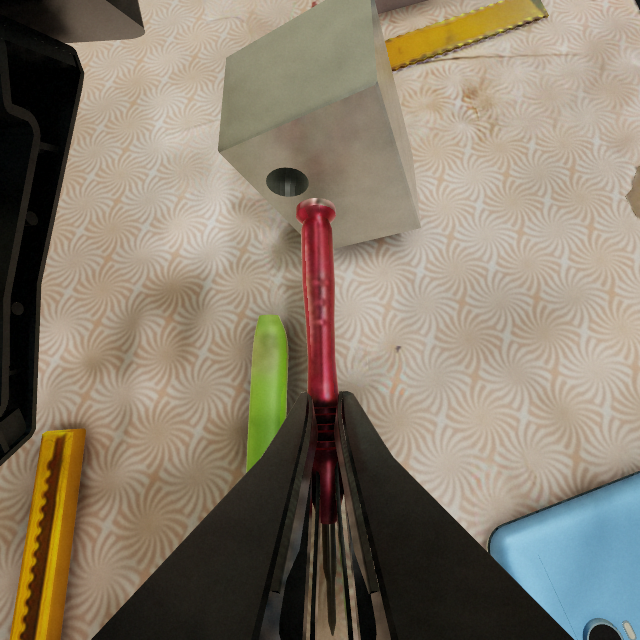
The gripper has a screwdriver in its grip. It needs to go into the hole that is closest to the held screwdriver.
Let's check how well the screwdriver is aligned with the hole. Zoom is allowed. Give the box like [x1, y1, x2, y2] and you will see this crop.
[210, 120, 450, 360]
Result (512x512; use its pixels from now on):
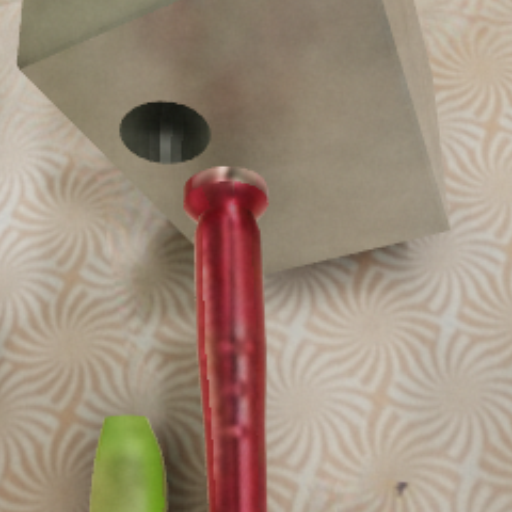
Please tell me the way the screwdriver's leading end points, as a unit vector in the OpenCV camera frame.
[-0.04, -0.97, 0.23]
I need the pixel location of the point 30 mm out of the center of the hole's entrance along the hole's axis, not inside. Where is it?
(162, 305)
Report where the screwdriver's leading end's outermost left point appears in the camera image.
(182, 186)
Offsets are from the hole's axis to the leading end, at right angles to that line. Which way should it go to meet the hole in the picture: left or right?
Left
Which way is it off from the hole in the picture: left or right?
Right
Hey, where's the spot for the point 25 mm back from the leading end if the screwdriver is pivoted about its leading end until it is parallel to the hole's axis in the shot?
(227, 330)
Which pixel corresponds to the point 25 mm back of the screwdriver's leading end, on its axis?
(231, 333)
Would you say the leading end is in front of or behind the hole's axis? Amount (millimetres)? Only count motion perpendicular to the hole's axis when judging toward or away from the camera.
behind, 1.6 mm
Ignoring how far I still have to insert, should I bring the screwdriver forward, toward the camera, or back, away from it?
I should bring it forward.
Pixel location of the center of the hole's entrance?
(165, 134)
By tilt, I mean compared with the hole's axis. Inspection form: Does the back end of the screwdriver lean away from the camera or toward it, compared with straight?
The back end leans 3° away from the camera.
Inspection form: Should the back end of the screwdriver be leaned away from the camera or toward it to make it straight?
The back end should be leaned 3° toward the camera.
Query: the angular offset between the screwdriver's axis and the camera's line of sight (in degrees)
57°
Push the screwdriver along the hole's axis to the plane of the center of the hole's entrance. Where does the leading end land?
(224, 142)
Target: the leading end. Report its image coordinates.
(225, 185)
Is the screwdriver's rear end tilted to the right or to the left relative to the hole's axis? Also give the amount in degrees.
right, 2°
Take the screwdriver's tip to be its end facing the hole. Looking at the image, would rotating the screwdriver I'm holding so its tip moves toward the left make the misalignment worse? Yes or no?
Yes
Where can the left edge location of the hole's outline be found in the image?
(119, 133)
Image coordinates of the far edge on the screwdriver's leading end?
(223, 208)
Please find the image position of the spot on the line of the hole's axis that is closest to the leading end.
(164, 178)
